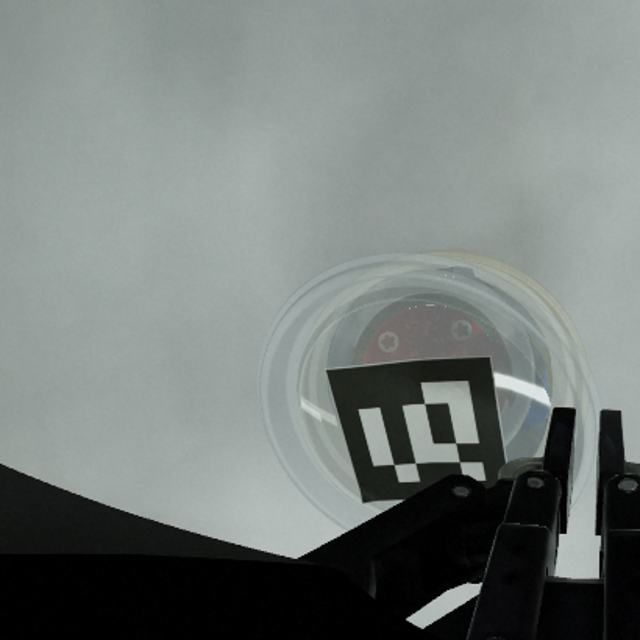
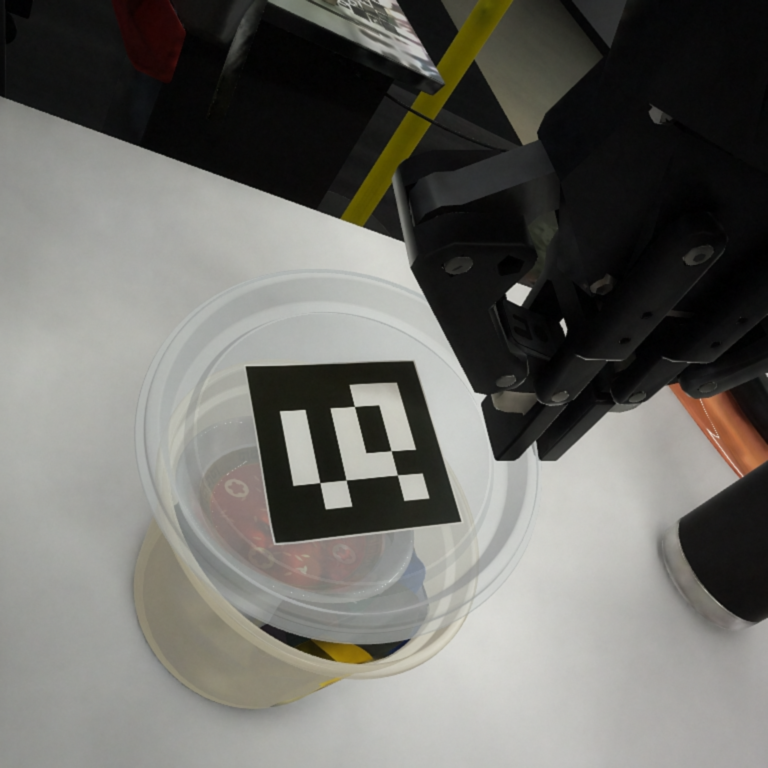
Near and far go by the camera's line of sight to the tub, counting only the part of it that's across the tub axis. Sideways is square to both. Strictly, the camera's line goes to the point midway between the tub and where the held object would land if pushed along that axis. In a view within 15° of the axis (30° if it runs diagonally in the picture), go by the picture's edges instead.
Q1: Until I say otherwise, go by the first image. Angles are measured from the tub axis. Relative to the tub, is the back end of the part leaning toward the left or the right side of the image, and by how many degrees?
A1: Toward the left side, 17 degrees

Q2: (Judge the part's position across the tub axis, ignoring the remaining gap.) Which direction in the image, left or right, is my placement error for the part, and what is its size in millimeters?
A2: Left, 8.1 mm

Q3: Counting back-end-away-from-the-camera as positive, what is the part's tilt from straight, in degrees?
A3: 8 degrees

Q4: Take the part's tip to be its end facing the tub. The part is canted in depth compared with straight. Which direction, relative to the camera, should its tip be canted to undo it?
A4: Away from the camera

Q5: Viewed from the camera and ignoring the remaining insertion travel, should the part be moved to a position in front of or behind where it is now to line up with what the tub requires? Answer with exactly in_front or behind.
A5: behind

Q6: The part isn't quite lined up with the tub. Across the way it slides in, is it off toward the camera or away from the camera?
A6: toward

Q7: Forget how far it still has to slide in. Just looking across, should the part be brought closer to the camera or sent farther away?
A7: farther away
